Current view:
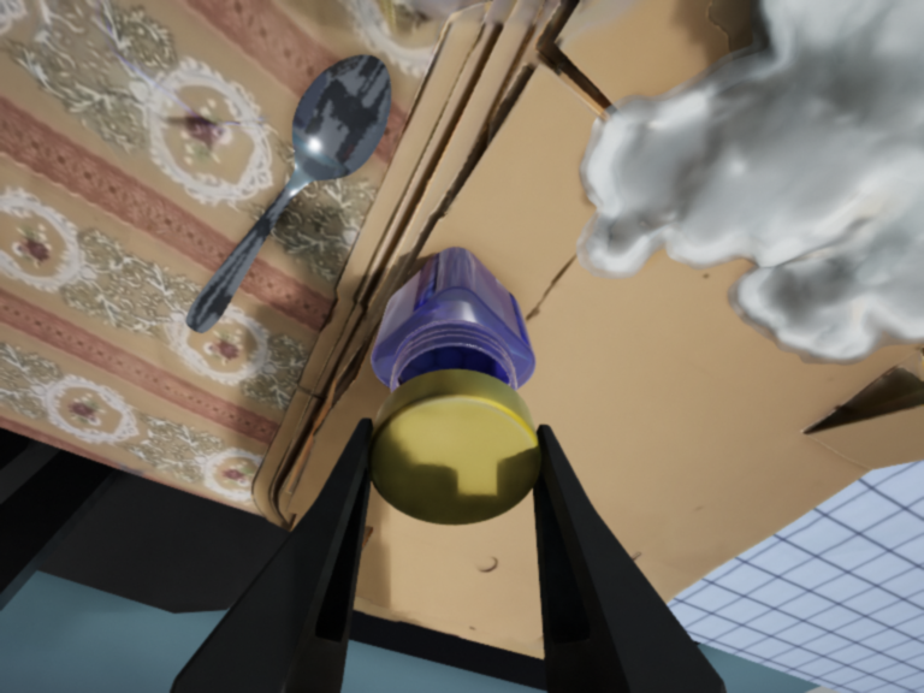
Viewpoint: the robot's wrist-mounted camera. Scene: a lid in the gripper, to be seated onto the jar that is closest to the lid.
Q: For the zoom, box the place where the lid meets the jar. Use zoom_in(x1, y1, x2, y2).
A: zoom_in(270, 300, 560, 590)
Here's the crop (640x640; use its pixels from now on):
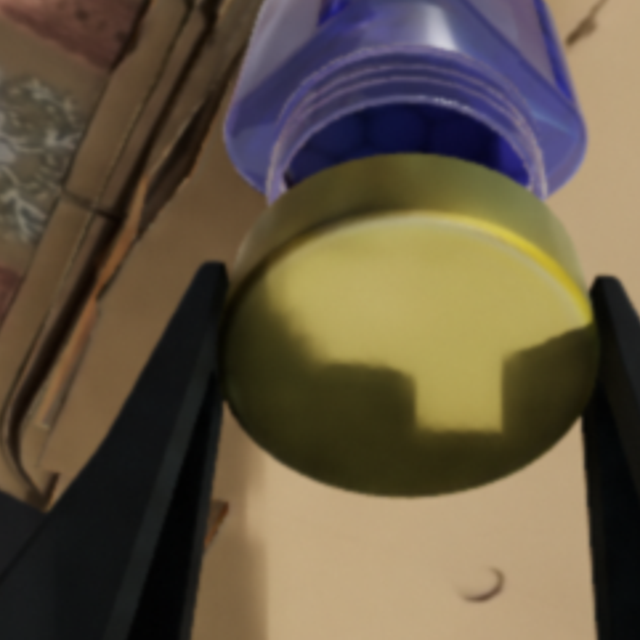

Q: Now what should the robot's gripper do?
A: Swing the lid's tail end 3° farther from the camera, pivoting on its leading end. Move the lid 2 mm farther from the camera. Then push it straight on.
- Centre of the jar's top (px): [406, 213]
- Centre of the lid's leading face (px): [408, 301]
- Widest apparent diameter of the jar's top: 275 px
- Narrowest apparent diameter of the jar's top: 217 px
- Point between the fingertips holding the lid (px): [410, 285]
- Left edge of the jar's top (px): [267, 212]
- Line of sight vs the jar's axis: 38°
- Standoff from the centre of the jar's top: 26 mm
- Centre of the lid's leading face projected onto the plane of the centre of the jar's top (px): [408, 204]
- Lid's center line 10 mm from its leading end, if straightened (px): [408, 348]
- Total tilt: 3°
